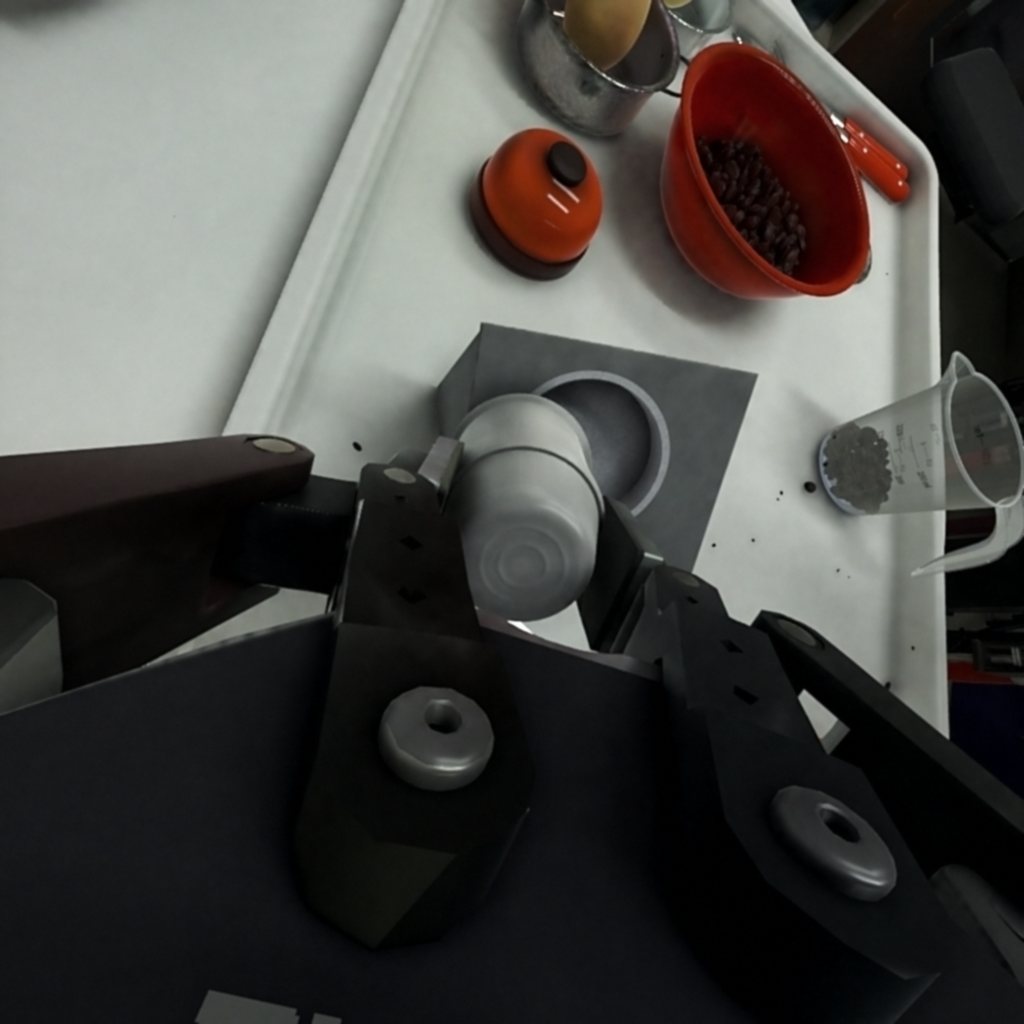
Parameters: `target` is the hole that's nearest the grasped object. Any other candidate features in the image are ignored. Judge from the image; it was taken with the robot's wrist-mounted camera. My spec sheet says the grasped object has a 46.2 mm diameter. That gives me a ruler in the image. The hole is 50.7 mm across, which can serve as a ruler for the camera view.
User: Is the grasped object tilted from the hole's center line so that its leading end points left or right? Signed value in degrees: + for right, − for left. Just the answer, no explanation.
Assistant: 0

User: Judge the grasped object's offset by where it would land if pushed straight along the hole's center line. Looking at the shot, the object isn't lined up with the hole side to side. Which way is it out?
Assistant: Left

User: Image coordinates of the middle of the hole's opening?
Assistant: (585, 457)

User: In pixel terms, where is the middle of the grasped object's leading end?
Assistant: (518, 465)

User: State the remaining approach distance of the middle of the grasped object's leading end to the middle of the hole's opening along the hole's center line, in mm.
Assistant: 4.9 mm

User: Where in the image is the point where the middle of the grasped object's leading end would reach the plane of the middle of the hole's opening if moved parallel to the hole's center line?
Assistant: (518, 461)

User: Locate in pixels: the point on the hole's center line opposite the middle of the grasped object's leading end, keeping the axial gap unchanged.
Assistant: (587, 461)
